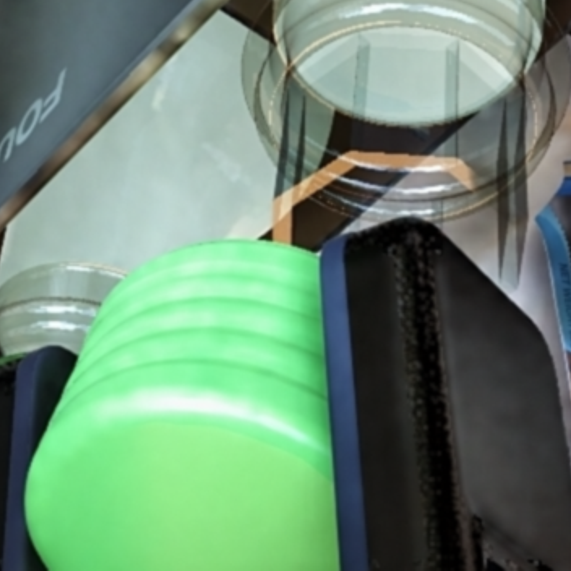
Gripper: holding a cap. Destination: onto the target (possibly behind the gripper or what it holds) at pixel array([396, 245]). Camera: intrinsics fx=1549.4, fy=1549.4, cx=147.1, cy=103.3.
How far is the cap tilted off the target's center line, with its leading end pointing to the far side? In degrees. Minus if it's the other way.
+10

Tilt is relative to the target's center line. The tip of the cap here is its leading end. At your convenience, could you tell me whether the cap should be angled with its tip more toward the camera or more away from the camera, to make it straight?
Toward

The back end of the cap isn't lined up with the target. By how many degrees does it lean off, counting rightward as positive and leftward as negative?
-6°

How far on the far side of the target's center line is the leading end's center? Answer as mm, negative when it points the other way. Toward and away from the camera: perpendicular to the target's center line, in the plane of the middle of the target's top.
+2

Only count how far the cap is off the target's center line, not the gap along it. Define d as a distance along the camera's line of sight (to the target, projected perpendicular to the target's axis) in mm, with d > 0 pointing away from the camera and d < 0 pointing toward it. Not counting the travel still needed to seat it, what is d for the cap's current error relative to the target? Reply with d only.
2
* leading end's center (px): (261, 376)
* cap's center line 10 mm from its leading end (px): (233, 473)
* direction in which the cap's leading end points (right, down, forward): [0.25, -0.50, 0.83]

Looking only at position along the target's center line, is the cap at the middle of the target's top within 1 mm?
no
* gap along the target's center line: 13 mm
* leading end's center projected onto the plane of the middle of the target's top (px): (278, 249)
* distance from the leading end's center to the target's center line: 9 mm
